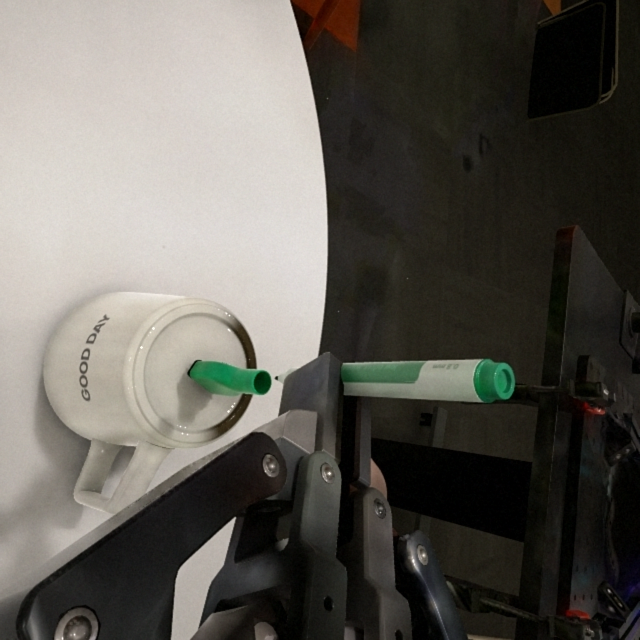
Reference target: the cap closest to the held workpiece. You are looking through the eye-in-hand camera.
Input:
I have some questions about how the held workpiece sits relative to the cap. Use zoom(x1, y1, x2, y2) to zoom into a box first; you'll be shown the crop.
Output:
zoom(190, 320, 290, 420)
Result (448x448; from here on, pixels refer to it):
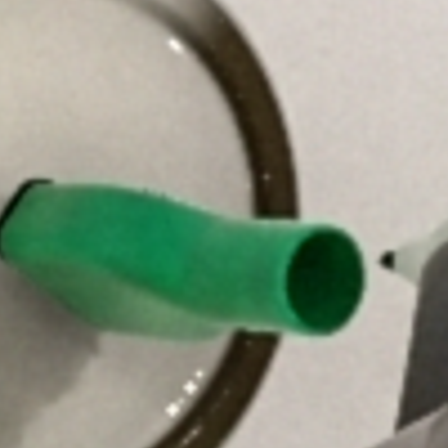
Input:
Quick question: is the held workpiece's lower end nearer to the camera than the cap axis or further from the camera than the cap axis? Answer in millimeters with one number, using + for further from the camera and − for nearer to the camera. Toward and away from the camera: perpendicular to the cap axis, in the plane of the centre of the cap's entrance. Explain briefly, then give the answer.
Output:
Leading end at [377, 260], cap at [324, 280]
Gap along the axis ≈ 15.3 mm
Pushed straight in, it lands at [272, 252]
Its miss has a component of 54.5 px nearer to the camera
Scale that way ≈ 8.48 px/mm
Offset = 54.5 / 8.48 = 6.4 mm
Answer: -6.4
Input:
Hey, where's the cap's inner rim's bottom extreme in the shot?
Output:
[319, 330]
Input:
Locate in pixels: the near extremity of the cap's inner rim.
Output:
[285, 277]
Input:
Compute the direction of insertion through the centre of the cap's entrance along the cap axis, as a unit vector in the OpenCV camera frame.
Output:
[-0.70, 0.04, 0.71]
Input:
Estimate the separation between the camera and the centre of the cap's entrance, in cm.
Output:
20.9 cm
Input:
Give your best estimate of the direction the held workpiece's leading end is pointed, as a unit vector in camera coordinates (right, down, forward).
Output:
[-0.61, 0.09, 0.79]
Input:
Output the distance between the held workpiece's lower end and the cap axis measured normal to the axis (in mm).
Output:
6.8 mm
